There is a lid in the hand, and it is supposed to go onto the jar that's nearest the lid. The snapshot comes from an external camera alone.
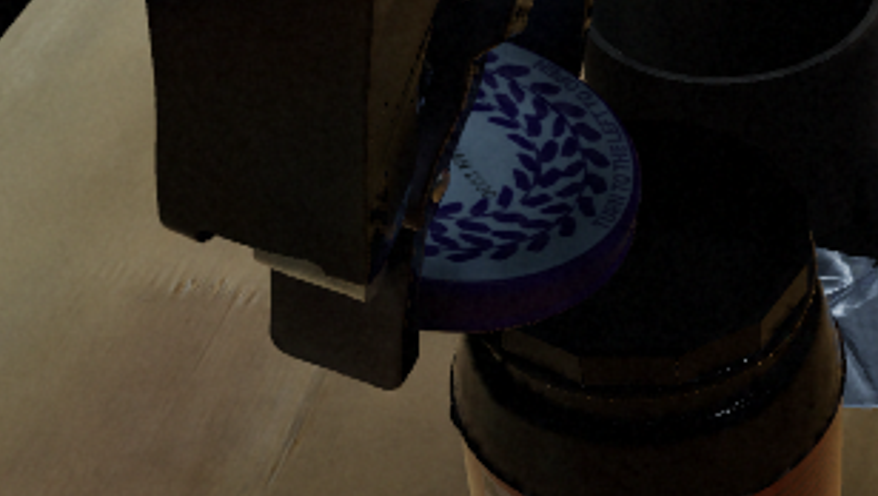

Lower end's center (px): [436, 187]
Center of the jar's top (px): [637, 231]
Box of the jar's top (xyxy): [466, 120, 808, 358]
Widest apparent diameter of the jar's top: 344 px
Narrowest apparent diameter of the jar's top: 236 px
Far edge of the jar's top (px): [617, 119]
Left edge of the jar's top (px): [462, 253]
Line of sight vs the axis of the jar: 46°
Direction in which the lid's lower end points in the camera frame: [-0.24, 0.72, 0.66]
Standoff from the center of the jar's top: 1.58 cm
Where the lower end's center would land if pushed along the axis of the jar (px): [448, 256]

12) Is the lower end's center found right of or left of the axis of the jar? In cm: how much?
Left, 3.23 cm

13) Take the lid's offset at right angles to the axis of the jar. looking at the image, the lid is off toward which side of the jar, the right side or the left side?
the left side

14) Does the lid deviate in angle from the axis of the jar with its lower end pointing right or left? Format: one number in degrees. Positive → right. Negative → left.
-15
